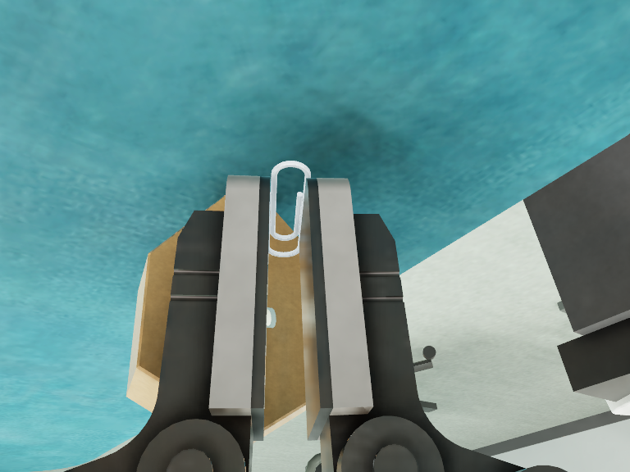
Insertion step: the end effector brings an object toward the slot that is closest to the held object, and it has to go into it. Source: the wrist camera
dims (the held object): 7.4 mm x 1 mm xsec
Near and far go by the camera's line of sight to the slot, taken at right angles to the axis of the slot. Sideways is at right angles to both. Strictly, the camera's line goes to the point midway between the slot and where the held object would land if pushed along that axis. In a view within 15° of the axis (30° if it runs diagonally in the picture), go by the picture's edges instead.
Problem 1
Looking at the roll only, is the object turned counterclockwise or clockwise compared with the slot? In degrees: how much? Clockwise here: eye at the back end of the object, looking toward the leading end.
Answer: 4 degrees clockwise
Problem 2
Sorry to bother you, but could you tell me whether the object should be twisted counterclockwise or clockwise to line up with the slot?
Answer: Counterclockwise
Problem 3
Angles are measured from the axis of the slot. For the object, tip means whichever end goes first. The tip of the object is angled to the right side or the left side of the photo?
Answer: It is angled to the right side.
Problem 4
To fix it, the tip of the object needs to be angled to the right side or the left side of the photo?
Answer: It needs to be angled to the left side.
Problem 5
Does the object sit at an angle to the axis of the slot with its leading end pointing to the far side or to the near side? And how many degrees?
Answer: 9 degrees to the far side
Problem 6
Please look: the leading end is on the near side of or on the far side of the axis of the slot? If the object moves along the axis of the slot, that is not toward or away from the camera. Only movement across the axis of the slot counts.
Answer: Far side
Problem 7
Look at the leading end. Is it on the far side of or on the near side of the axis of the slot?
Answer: Far side
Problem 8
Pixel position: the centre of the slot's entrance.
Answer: (249, 315)
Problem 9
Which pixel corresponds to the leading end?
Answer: (282, 256)
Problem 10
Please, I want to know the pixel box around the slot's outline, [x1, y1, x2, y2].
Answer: [226, 305, 271, 325]
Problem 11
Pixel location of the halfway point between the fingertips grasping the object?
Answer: (286, 242)
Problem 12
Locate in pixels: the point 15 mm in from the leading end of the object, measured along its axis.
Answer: (285, 211)
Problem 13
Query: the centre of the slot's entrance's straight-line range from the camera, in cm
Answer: 12.5 cm
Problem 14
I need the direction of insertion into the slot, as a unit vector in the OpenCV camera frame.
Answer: [-0.38, 0.54, 0.75]
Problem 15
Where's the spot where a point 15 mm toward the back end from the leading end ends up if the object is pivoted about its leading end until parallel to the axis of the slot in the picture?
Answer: (310, 212)
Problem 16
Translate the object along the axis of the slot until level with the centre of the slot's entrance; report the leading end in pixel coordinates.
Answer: (249, 307)
